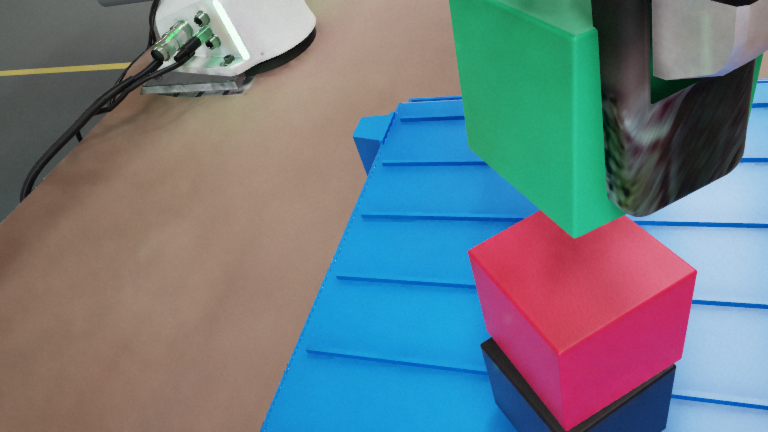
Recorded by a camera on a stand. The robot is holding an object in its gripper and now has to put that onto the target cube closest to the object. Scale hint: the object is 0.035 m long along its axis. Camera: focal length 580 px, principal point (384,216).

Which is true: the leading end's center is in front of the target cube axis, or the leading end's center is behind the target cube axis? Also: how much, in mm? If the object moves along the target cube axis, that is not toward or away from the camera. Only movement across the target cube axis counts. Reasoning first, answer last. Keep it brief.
Leading end at (592,154), target cube at (573,259)
Gap along the axis ≈ 28.1 mm
Pushed straight on, it lands at (593,248)
Its miss has a component of 10.6 px away from the viewer
Scale that way ≈ 3.4 px/mm
Offset = 10.6 / 3.4 = 3.1 mm
Answer: behind, 3.1 mm
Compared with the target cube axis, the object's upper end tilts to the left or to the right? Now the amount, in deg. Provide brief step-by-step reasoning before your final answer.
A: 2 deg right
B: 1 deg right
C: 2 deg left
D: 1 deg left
Leading end at (592,154)
20 mm back along its center line: (594,58)
If it were straight, that would be at (591,64)
The difference has a component of 3.8 px to the right
At about 6.25 px/mm, that's 3.8 / 6.25 = 0.6 mm
Its upper end leans asin(0.6 / 20) = 2° that way, so its leading end points to the left
Answer: A
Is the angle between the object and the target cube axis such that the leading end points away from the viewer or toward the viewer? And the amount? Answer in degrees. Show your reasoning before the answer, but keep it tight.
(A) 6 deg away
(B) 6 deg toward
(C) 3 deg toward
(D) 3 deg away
If it were straight, the object would be seen about 49° from end-on
It's seen about 55° from end-on
Its upper end leans 55 - 49 = 6° away from the viewer, so its leading end points toward the viewer
Answer: B
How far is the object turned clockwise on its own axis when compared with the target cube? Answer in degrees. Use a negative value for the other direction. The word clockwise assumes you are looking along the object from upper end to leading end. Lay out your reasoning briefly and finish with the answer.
Across its leading end, its midline runs from (514,189) to (665,121)
Matched to the target cube, that would run from (515,190) to (664,120)
So it's rolled about 1° clockwise
Answer: 1
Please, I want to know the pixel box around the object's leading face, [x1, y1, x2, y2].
[467, 89, 741, 240]
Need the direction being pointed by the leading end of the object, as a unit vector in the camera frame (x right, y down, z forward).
[0.20, 0.76, 0.62]
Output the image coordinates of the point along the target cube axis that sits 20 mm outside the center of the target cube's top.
(570,196)
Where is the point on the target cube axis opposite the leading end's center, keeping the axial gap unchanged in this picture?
(569,166)
